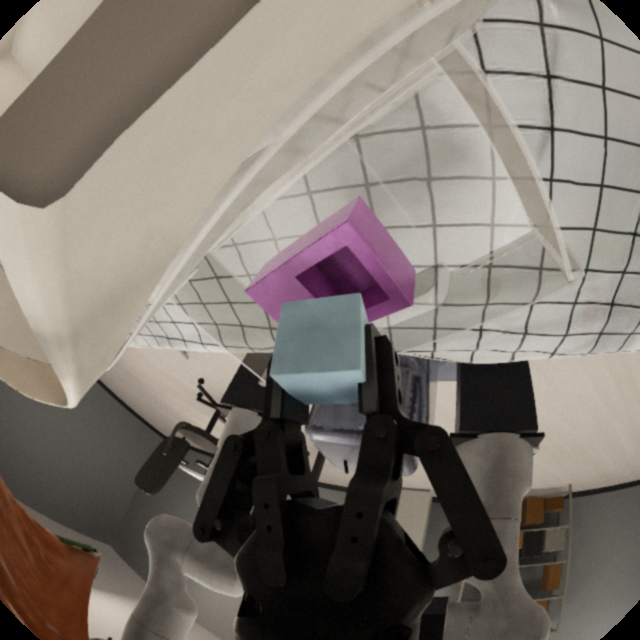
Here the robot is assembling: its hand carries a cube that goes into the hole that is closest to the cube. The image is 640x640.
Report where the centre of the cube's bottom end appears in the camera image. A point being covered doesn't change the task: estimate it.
[330, 320]
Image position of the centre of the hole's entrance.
[341, 287]
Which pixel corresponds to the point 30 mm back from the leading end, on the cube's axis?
[326, 379]
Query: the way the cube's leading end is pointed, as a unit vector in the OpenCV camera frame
[0.07, -0.82, 0.57]
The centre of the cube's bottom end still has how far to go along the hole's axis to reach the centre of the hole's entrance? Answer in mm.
23.0 mm
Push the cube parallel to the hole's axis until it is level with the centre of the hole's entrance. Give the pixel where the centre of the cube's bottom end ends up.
[342, 290]
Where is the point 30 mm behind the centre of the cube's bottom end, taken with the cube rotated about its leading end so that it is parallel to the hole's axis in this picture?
[310, 371]
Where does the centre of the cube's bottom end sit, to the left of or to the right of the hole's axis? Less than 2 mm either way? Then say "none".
none
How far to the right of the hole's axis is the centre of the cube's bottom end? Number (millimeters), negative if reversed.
0.7
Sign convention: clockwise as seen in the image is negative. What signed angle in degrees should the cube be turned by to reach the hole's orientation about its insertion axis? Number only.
28
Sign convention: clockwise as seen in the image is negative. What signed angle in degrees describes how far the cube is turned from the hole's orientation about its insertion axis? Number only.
-28
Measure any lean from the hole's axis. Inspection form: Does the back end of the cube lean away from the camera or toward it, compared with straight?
The back end leans 7° away from the camera.
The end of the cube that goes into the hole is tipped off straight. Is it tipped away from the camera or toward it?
toward
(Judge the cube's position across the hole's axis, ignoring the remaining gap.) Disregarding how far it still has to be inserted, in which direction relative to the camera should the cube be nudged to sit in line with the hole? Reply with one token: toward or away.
toward
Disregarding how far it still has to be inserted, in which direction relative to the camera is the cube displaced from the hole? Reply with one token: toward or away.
away
